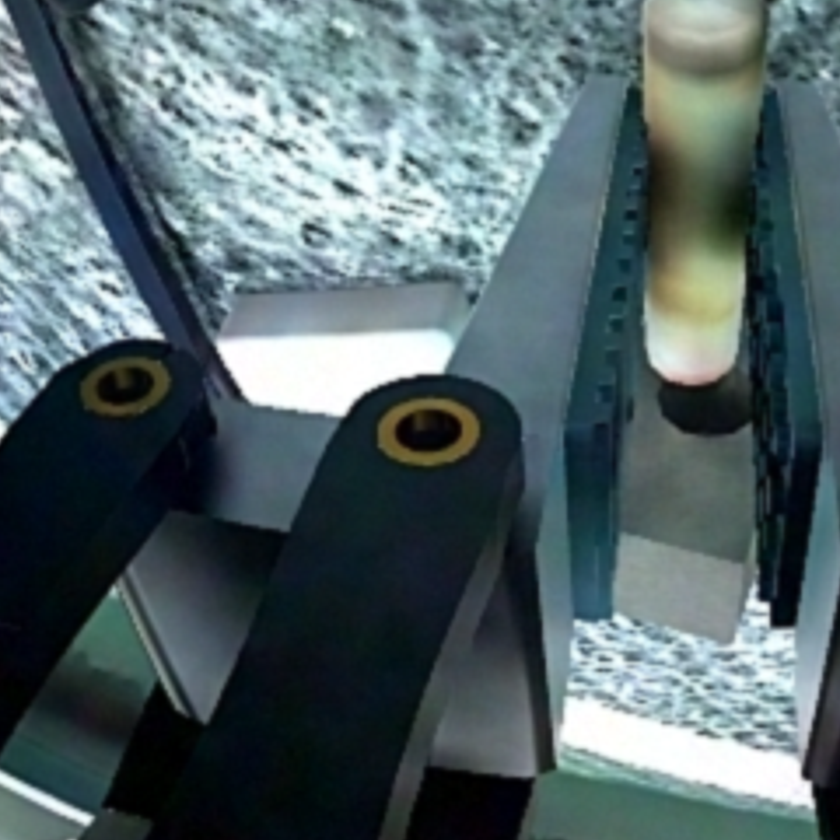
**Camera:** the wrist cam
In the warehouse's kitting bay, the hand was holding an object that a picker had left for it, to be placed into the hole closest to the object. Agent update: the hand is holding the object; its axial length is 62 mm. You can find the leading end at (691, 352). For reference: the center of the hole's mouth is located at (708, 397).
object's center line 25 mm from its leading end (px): (696, 238)
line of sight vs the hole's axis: 40 degrees
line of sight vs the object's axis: 34 degrees
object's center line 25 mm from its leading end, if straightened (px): (698, 217)
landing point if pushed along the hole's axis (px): (691, 361)
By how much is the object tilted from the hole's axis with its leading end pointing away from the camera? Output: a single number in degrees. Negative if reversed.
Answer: 8
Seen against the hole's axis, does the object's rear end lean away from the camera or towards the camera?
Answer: towards
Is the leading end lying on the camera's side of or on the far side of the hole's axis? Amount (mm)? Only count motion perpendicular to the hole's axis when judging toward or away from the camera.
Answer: 6.7 mm to the far side
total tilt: 8 degrees
